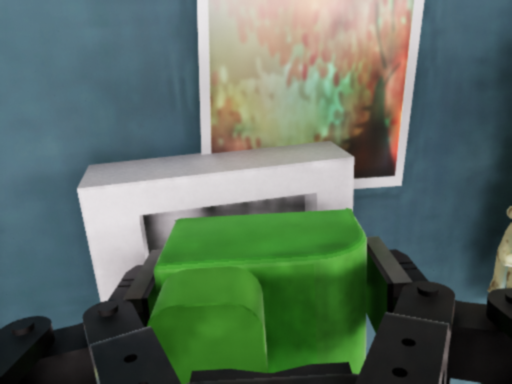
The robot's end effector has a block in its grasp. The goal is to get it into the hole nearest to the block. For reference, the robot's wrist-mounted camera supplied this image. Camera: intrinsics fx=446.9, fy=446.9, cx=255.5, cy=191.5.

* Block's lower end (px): (267, 291)
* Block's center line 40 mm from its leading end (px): (272, 361)
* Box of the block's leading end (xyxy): [174, 206, 352, 366]
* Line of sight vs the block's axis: 30°
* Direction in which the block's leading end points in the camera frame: [0.00, -0.30, 0.96]
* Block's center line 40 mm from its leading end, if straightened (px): (298, 365)
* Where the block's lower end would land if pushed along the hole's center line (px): (262, 278)
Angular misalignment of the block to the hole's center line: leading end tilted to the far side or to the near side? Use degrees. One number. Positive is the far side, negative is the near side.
6
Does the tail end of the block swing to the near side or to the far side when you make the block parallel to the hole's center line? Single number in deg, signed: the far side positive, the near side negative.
6
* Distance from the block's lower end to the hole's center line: 10.2 mm
